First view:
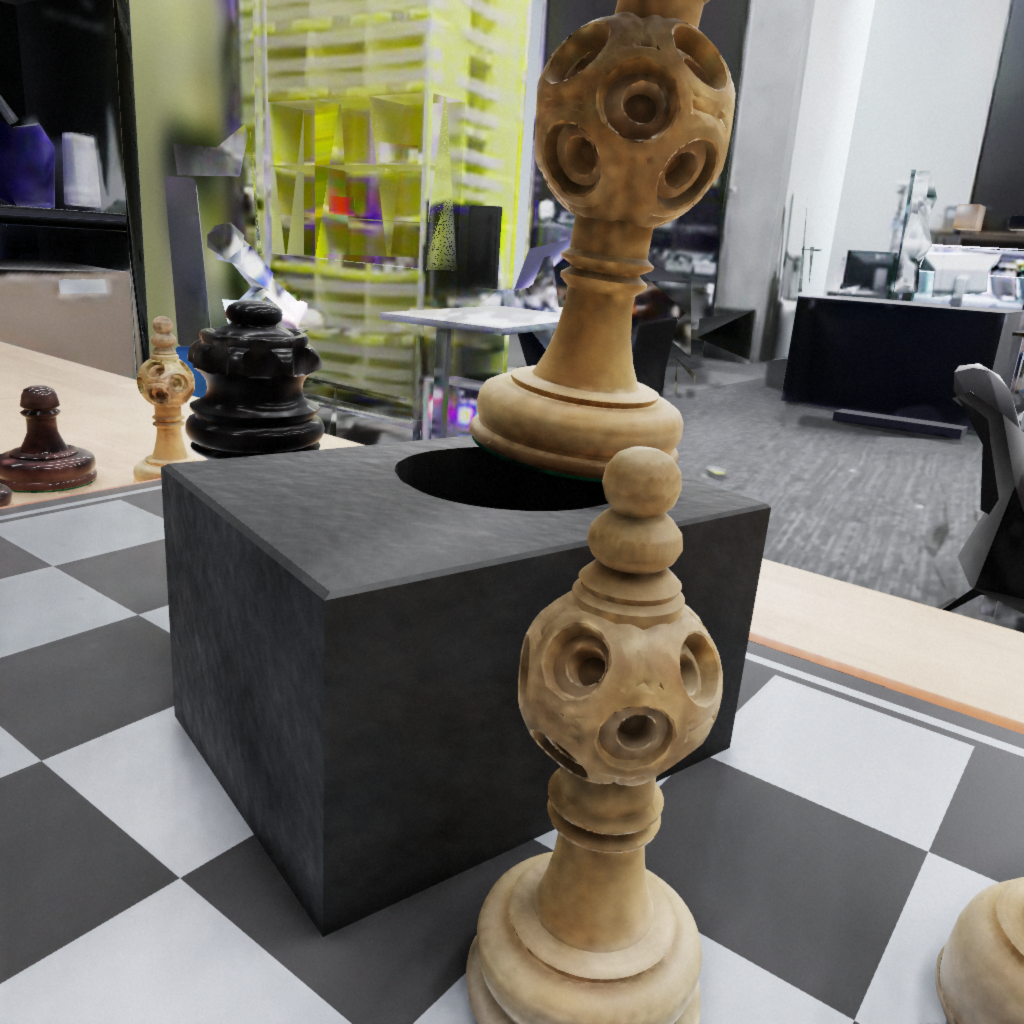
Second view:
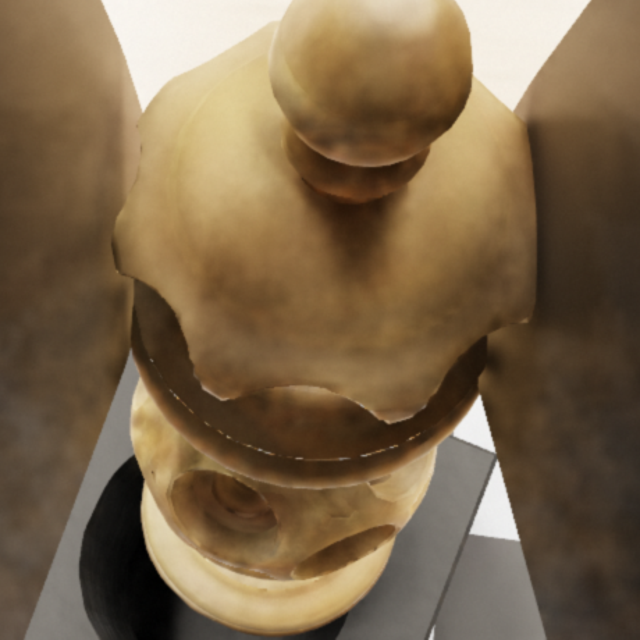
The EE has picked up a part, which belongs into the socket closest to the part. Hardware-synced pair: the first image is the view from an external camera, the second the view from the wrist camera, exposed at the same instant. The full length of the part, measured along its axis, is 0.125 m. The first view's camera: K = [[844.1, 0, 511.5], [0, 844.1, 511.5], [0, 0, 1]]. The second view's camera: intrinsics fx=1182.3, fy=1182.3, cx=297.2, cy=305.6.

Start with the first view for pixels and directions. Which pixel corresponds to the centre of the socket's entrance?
[512, 474]
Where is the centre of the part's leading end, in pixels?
[572, 450]
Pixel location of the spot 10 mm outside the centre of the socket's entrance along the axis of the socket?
[516, 418]
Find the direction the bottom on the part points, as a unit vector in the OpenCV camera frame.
[-0.15, 0.93, 0.33]
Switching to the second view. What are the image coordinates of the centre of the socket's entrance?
[218, 556]
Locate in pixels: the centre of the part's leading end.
[270, 504]
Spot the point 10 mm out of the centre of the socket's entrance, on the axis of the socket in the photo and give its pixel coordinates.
[211, 547]
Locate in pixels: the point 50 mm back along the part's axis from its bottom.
[279, 422]
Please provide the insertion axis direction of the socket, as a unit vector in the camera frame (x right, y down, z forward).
[0.04, 0.32, 0.95]
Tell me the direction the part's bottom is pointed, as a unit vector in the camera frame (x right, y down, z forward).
[-0.04, 0.33, 0.94]
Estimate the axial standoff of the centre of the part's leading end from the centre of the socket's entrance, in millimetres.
4.5 mm
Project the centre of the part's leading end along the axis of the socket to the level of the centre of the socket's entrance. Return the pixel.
[272, 509]
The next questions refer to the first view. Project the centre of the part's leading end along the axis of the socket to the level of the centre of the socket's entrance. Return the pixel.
[569, 475]
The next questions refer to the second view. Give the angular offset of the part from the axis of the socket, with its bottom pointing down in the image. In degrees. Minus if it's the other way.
1
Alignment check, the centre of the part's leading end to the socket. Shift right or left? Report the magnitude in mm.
Left, 7.8 mm
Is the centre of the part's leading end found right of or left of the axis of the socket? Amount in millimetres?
Right, 7.8 mm
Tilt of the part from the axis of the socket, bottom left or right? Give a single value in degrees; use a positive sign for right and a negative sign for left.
-5
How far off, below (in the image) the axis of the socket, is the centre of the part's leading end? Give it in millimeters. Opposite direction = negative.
-6.8
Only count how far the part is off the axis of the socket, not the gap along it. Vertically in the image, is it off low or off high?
High
